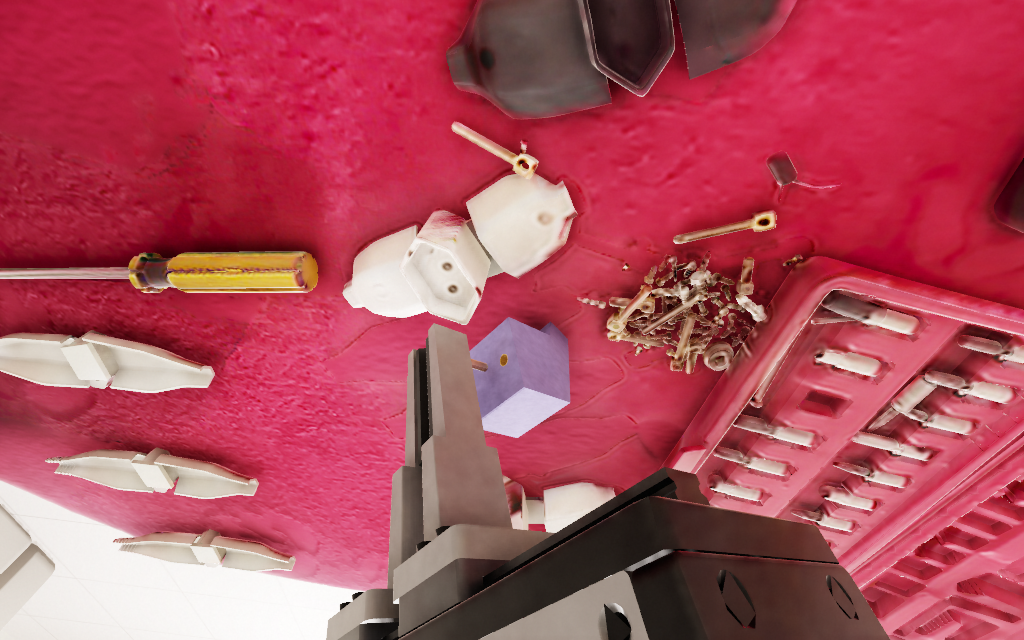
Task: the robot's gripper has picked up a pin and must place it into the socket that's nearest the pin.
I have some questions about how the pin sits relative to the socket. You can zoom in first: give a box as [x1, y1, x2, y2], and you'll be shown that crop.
[440, 320, 540, 420]
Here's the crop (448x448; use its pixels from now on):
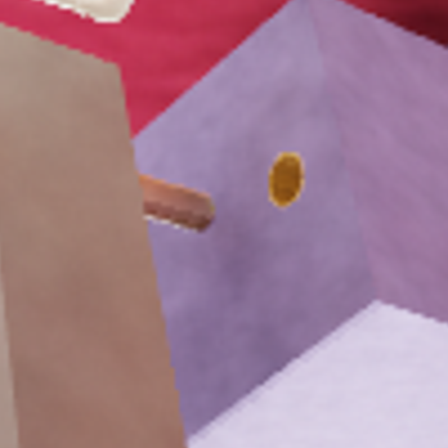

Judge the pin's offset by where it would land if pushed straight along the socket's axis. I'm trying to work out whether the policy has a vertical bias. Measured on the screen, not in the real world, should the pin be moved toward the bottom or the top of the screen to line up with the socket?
Top

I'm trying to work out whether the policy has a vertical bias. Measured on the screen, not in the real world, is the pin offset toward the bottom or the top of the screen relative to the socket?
Bottom

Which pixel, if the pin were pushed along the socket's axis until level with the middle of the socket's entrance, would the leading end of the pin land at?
(225, 220)

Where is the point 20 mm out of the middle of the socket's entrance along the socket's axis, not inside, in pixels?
(98, 109)

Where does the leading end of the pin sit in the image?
(207, 213)

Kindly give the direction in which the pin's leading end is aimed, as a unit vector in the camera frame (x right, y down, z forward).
[0.71, 0.26, 0.66]

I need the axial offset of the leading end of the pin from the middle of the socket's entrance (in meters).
0.0021

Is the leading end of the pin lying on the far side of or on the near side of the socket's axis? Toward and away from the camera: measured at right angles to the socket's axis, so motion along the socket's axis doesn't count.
Far side

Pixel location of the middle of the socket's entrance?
(285, 179)
